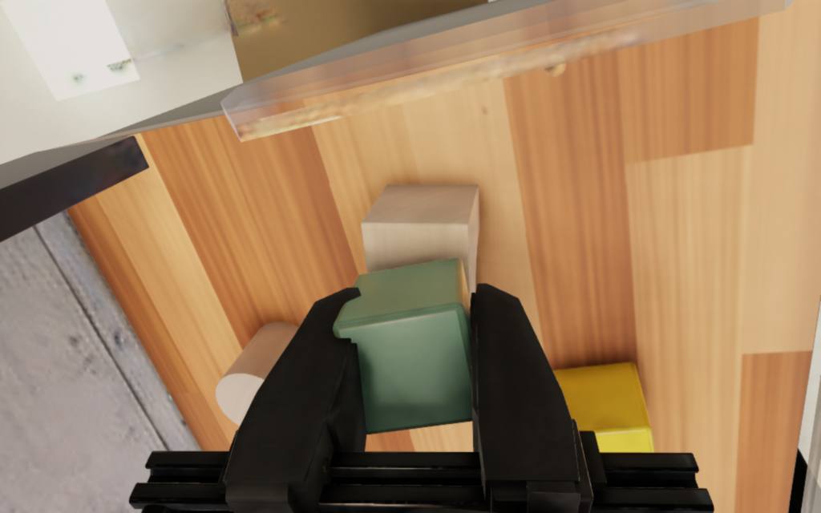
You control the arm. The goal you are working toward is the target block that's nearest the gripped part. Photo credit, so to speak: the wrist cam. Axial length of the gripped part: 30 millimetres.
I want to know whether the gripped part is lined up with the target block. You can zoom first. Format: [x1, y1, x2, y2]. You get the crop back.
[200, 20, 640, 460]
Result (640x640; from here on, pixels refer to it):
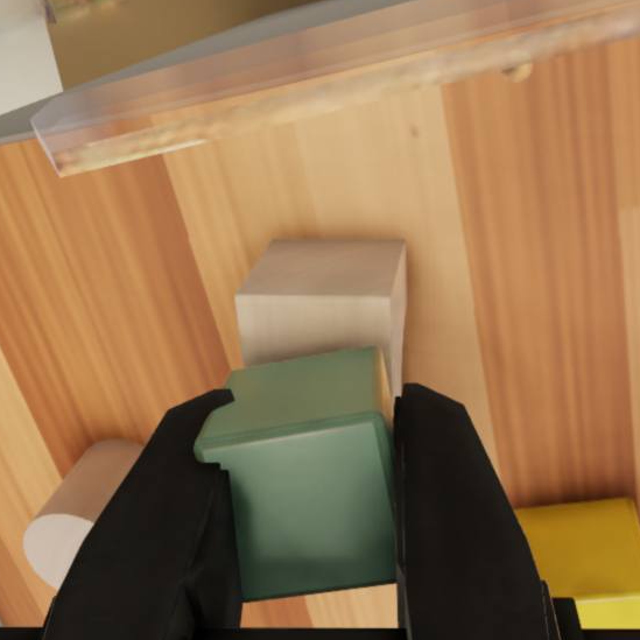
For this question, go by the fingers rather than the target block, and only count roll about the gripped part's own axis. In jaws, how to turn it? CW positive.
+9°
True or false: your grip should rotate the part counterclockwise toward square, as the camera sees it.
False
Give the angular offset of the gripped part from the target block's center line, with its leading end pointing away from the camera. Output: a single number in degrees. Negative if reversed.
11
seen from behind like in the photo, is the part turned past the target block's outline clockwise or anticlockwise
anticlockwise
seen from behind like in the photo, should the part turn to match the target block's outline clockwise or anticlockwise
clockwise
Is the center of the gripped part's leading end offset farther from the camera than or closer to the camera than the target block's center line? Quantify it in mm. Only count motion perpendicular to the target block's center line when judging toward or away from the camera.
Closer, 8.3 mm
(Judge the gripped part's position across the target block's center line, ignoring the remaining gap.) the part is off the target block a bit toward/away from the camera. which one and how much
toward, 8.3 mm
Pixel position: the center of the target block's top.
[321, 436]
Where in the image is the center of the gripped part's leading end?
[318, 426]
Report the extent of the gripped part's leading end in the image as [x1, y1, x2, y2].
[226, 341, 407, 503]
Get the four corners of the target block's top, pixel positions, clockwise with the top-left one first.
[231, 294], [390, 296], [398, 558], [267, 546]
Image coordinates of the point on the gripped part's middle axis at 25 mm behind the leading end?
[307, 497]
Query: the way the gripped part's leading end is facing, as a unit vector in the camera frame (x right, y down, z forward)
[0.08, -0.33, 0.94]
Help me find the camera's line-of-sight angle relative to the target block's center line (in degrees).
37°
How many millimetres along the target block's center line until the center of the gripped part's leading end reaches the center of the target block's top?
8.4 mm
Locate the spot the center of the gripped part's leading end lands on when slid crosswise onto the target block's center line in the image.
[313, 462]
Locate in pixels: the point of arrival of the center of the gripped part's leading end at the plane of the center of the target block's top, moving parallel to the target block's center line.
[327, 401]
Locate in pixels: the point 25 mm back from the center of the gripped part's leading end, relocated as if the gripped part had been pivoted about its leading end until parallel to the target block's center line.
[286, 518]
